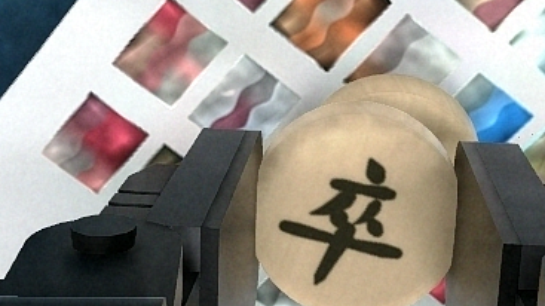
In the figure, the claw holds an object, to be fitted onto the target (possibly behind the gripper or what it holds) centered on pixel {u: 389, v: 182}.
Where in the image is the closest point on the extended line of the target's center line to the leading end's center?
(389, 226)
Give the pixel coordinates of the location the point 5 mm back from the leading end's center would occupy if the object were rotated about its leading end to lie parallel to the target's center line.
(354, 216)
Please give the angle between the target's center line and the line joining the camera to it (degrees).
29 degrees
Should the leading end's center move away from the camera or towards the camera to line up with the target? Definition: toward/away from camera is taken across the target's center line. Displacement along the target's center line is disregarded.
Away
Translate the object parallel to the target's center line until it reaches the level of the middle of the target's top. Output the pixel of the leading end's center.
(358, 154)
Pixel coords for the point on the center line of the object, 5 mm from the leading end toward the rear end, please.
(355, 209)
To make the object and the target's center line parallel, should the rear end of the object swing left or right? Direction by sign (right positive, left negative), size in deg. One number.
-1
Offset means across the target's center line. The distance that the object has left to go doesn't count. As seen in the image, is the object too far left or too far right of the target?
Too far left
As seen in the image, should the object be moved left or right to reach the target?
Right
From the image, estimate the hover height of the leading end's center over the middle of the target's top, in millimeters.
11.4 mm
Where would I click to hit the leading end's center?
(355, 195)
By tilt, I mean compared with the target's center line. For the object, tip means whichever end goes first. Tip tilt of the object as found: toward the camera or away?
As found, the tip is tilted 10° away from the camera.
